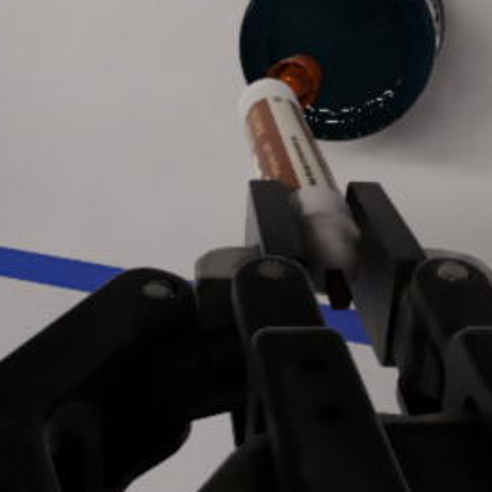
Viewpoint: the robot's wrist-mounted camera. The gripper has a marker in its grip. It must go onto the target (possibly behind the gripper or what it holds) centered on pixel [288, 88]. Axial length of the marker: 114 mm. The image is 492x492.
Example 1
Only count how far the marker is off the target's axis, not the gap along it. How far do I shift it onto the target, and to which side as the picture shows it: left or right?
1.8 mm to the right

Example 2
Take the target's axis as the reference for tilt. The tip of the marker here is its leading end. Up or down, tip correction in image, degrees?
Down 6°

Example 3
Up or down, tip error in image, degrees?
Up 6°

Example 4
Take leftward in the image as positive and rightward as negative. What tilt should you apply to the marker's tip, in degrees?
-18°
